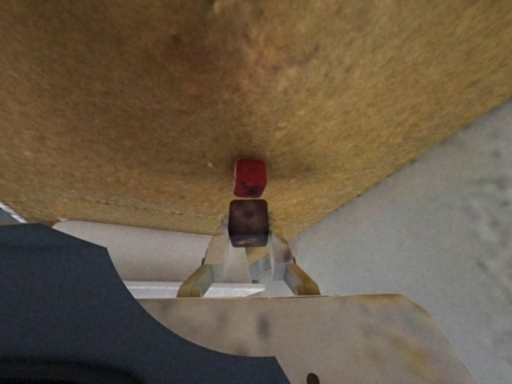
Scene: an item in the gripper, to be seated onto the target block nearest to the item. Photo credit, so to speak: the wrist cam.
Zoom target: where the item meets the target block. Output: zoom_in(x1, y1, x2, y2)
zoom_in(200, 150, 300, 250)
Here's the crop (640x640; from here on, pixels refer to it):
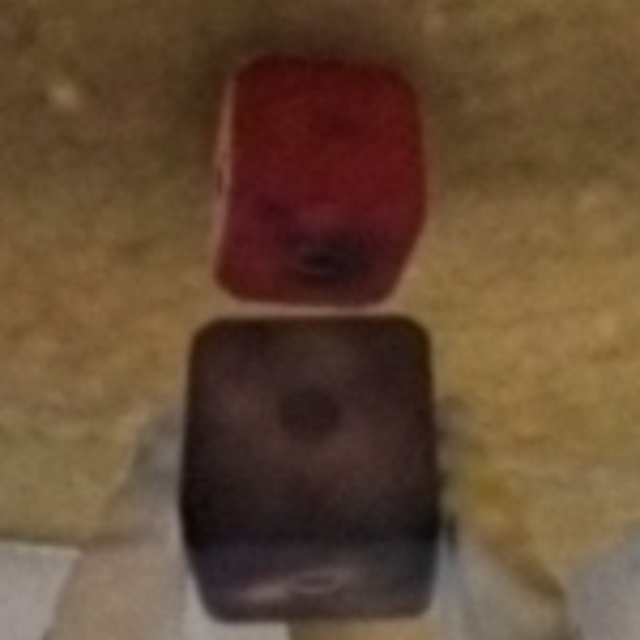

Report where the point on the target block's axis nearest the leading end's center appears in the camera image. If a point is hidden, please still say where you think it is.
[319, 374]

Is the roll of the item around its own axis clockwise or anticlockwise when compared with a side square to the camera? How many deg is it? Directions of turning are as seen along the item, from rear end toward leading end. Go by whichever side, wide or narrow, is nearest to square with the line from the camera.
Anticlockwise, 2°

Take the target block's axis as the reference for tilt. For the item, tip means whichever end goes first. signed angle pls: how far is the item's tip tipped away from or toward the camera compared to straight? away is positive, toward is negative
+3°

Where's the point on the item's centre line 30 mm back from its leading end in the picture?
[314, 547]

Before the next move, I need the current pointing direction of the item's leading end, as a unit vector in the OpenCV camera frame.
[-0.02, -0.81, 0.58]

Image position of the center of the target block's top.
[316, 263]

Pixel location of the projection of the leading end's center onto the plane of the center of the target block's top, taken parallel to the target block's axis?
[311, 257]

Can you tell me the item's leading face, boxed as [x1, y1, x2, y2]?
[192, 306, 426, 424]

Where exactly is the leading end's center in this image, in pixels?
[314, 369]

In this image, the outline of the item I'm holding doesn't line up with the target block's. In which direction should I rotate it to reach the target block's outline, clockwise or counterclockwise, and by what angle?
Clockwise, 12°.

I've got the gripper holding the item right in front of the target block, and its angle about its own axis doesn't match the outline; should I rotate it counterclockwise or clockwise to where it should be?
Rotate it 12° clockwise.

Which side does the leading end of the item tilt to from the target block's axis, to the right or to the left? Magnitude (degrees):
Right, 1°
